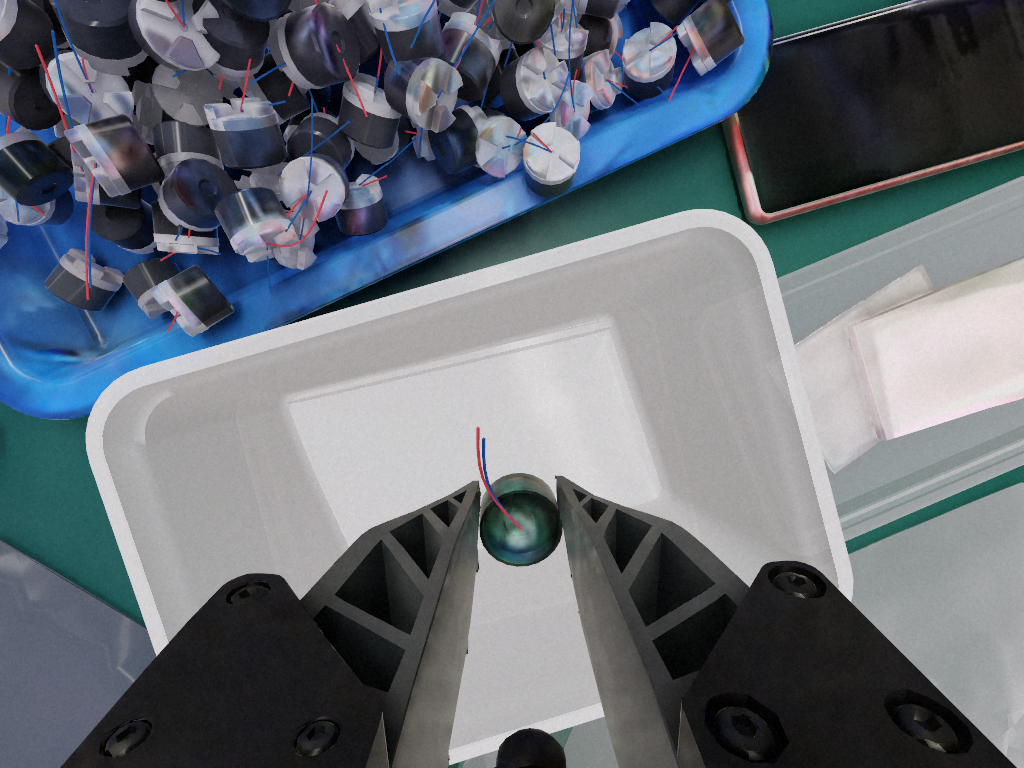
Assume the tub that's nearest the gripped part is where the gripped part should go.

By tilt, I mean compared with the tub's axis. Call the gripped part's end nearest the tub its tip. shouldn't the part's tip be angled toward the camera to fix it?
no
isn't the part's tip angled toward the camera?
yes
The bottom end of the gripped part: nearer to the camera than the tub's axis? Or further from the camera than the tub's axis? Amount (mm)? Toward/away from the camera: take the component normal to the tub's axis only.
2 mm nearer
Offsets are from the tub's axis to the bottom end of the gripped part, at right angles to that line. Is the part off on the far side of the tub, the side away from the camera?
No
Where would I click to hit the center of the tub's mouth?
(484, 506)
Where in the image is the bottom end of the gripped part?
(518, 507)
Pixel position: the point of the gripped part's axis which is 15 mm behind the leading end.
(522, 537)
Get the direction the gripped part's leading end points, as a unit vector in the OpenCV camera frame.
[-0.04, -0.21, 0.98]
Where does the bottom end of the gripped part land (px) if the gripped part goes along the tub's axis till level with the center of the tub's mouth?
(516, 496)
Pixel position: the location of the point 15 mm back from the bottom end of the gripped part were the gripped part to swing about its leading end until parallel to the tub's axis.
(522, 527)
